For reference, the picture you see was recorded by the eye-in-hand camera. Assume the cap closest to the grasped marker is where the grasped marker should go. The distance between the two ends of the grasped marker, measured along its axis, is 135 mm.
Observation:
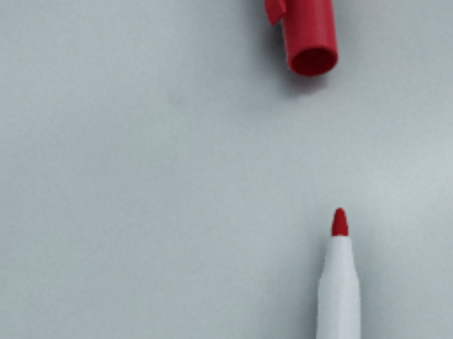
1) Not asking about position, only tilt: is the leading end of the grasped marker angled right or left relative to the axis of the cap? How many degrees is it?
Right, 7°
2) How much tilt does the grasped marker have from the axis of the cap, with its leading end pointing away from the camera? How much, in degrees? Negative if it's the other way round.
10
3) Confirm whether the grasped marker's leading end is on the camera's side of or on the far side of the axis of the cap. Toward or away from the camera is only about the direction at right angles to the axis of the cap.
Camera's side
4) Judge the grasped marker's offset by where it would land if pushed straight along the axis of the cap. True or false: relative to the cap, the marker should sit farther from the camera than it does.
True
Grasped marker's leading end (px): (339, 208)
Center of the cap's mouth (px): (313, 62)
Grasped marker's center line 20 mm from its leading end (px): (339, 305)
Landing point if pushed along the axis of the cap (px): (320, 53)
